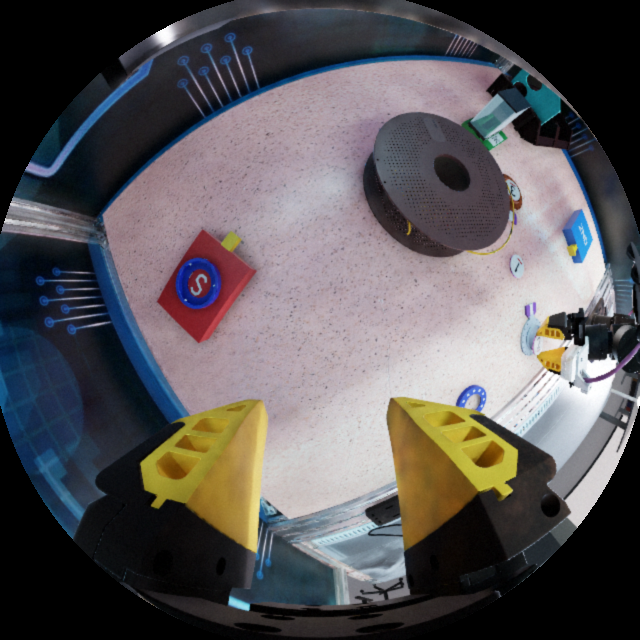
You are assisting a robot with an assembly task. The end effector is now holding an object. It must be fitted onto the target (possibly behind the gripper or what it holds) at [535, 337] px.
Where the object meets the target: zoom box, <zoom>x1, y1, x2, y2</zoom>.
<zoom>480, 290, 580, 390</zoom>
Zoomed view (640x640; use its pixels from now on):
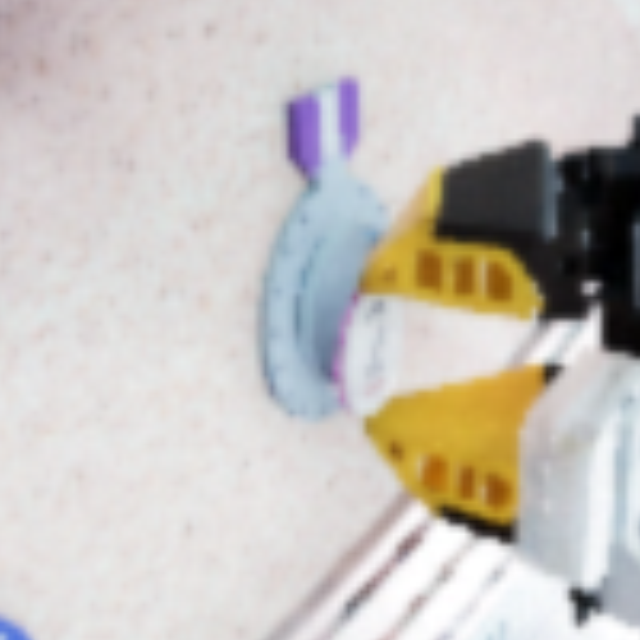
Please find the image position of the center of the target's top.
(355, 305)
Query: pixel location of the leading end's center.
(366, 345)
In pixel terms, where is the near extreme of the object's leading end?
(337, 338)
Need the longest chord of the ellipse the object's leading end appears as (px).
141 px
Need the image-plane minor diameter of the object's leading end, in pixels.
57 px
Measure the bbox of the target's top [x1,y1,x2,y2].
[311, 222, 395, 386]
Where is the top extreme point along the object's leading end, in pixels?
(378, 275)
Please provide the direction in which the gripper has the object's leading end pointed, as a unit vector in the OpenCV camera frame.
[-0.11, -0.08, 0.99]
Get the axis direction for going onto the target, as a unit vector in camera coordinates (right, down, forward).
[-0.01, -0.11, 0.99]
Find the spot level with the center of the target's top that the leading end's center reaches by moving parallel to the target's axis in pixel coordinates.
(354, 342)
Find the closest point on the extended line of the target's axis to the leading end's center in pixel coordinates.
(367, 308)
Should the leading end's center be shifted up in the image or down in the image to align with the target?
up
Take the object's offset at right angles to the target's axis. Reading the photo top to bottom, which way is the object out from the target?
Toward the bottom
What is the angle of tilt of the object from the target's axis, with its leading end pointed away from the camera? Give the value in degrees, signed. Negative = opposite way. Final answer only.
-5.3
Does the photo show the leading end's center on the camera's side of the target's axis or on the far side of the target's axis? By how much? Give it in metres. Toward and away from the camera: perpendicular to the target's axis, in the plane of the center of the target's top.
Can't tell exactly from this view: probably between 0.0020 m to the far side and 0.0180 m to the far side. I'd look again from closer, or from another side.
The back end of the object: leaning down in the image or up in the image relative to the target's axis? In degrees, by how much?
up, 2.7°
